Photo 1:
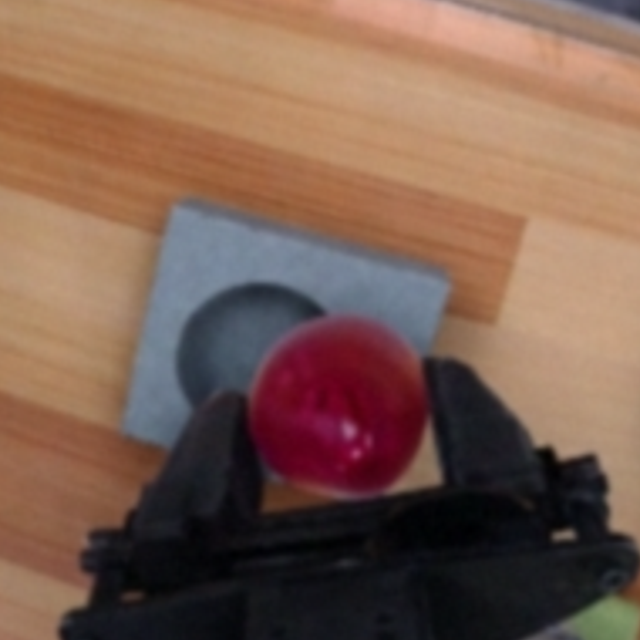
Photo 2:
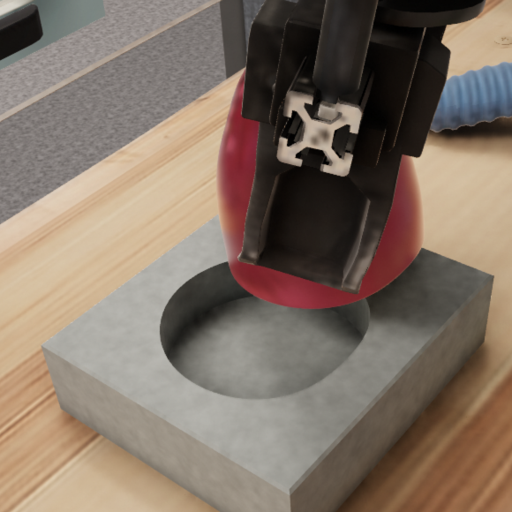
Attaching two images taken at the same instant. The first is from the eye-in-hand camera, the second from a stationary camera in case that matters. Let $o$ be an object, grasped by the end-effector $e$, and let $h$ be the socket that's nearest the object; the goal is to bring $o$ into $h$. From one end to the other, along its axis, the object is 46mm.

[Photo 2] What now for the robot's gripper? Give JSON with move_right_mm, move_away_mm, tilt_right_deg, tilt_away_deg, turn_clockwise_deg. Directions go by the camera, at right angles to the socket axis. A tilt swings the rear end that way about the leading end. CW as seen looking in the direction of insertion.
{"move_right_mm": -13.3, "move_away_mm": -16.4, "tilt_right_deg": 5, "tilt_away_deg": -3, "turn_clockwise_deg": 0}
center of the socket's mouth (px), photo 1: [260, 366]
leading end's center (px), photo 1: [341, 397]
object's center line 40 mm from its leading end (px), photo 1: [335, 450]
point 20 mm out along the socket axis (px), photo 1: [248, 394]
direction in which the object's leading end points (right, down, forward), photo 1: [0.03, 0.01, 1.00]
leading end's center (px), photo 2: [324, 247]
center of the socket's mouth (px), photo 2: [263, 321]
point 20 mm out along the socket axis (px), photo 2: [257, 241]
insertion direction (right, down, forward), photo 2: [0.07, 0.73, 0.68]
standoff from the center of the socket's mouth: 5.5 mm
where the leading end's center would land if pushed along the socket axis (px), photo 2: [325, 267]
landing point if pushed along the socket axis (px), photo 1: [342, 389]
